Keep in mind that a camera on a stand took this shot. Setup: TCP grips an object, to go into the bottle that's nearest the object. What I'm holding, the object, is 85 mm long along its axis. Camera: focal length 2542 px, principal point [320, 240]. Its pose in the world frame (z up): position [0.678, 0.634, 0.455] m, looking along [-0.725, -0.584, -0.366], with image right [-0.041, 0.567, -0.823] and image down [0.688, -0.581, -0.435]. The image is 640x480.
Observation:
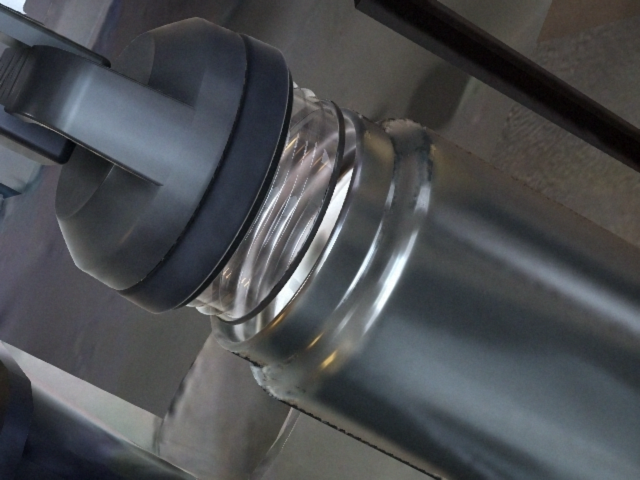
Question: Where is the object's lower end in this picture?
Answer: [281, 214]
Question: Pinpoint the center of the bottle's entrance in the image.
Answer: [283, 226]
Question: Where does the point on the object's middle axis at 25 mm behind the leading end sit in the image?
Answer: [203, 175]
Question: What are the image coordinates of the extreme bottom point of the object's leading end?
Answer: [226, 324]
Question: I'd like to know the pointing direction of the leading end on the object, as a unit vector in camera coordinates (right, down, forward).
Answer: [0.84, 0.42, 0.34]
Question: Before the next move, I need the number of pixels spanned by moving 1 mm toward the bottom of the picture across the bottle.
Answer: 3.7
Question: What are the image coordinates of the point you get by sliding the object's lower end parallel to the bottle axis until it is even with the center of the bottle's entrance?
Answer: [286, 216]
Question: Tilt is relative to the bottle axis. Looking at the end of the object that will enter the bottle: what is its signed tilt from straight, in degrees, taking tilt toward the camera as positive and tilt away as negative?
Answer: 2°
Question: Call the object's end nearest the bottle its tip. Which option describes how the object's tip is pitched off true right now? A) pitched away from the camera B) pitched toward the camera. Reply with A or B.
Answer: B
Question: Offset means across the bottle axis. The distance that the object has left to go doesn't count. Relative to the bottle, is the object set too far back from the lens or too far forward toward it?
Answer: Too far back from the lens, 1.8 mm.
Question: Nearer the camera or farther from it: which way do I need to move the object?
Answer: Nearer the camera.
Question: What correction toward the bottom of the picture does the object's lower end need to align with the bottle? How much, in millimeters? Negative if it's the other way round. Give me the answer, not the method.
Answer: 2.8
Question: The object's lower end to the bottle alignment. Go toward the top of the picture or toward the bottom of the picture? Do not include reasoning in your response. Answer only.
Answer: Down
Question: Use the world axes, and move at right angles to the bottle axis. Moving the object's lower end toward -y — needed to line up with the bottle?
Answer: Yes
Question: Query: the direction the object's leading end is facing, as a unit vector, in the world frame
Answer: [0.01, 0.03, -1.00]
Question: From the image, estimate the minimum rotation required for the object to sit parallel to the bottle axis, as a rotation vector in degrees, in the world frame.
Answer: [-2, 0, 0]
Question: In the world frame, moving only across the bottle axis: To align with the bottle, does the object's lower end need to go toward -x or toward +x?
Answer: +x
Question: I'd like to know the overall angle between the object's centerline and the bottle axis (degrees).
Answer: 2
